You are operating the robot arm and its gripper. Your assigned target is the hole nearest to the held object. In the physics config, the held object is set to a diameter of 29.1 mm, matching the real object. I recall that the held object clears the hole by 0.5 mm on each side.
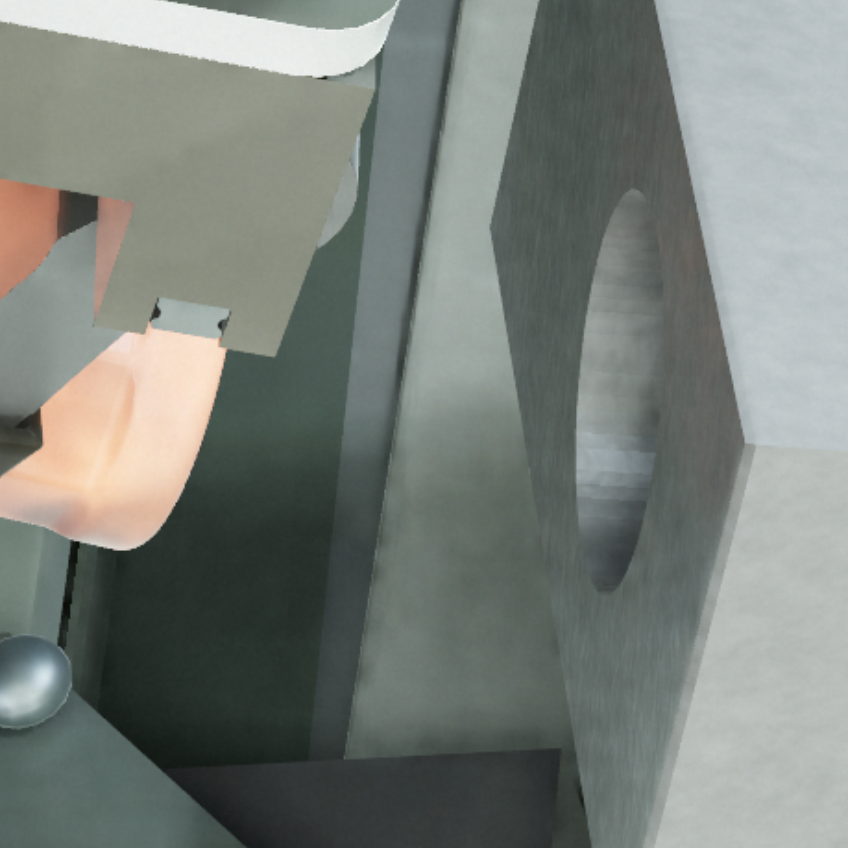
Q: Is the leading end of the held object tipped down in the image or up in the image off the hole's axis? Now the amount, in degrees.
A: down, 8.6°
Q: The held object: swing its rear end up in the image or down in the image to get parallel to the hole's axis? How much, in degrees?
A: down, 8.6°
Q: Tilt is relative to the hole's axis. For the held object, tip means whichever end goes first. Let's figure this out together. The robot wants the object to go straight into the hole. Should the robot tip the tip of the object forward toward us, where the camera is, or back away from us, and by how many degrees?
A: Forward toward us, 4.6 degrees.
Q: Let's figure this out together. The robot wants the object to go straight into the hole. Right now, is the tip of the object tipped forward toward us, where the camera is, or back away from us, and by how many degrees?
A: Back away from us, 4.6 degrees.
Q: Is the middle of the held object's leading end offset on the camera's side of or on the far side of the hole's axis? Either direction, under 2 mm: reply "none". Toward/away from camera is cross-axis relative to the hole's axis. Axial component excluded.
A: none
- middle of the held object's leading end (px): (184,359)
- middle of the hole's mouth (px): (618,392)
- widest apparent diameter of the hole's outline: 405 px
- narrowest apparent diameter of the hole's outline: 83 px
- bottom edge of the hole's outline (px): (603,595)
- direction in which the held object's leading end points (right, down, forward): [0.93, 0.21, 0.31]
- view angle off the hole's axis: 78.2°
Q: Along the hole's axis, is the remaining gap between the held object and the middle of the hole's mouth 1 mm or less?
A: no
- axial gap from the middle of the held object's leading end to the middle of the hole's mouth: 32.2 mm
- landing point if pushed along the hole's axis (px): (618,391)
